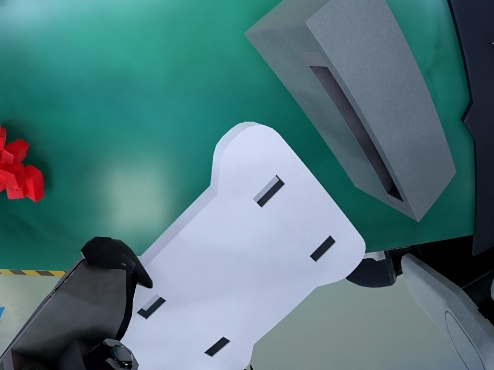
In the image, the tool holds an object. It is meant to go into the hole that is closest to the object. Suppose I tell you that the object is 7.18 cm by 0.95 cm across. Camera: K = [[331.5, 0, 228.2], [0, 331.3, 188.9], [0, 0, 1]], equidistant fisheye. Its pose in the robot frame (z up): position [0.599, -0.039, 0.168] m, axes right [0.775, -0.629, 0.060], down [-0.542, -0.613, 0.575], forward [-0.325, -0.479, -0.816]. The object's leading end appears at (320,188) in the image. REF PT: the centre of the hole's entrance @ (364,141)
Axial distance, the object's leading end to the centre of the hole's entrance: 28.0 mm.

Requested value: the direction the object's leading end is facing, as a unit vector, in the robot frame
[0.94, 0.00, -0.34]

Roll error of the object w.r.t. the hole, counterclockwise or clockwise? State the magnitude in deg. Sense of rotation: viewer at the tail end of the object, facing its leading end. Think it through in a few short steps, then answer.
Across its leading end, its midline runs from (262,120) to (361,240)
Matched to the hole, that would run from (266,121) to (356,237)
So it's rolled about 5° counterclockwise
Answer: counterclockwise, 5°

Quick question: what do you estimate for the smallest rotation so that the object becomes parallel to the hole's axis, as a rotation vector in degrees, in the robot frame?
[0, 1, 0]

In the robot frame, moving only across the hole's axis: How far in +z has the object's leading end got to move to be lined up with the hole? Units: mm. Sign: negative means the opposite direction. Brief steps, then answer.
Move right ≈ 0.3 mm, along [0.23, -0.77, 0.60]
Move away from the camera ≈ 10.3 mm, along [-0.27, -0.64, -0.72]
z: 0.3 × 0.6 + 10.3 × -0.72 = -7.2 mm
Answer: -7.2

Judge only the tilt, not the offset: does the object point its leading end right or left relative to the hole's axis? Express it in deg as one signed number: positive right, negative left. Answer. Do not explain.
0

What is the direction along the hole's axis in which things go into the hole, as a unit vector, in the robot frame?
[0.93, 0.00, -0.36]

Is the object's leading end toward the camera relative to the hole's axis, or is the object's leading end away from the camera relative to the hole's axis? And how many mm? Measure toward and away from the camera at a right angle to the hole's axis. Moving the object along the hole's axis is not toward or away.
toward, 10.3 mm

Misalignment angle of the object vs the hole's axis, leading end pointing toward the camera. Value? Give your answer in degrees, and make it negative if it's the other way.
1

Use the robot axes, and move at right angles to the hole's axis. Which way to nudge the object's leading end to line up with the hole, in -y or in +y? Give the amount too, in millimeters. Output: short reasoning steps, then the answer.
Move right ≈ 0.3 mm, along [0.23, -0.77, 0.60]
Move away from the camera ≈ 10.3 mm, along [-0.27, -0.64, -0.72]
y: 0.3 × -0.77 + 10.3 × -0.64 = -6.8 mm
Answer: -y, 6.8 mm
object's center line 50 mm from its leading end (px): (217,290)
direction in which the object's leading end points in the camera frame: [0.70, -0.71, -0.03]
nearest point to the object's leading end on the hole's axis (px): (317,192)
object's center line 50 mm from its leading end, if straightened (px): (217,291)
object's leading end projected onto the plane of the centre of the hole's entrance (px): (371,133)
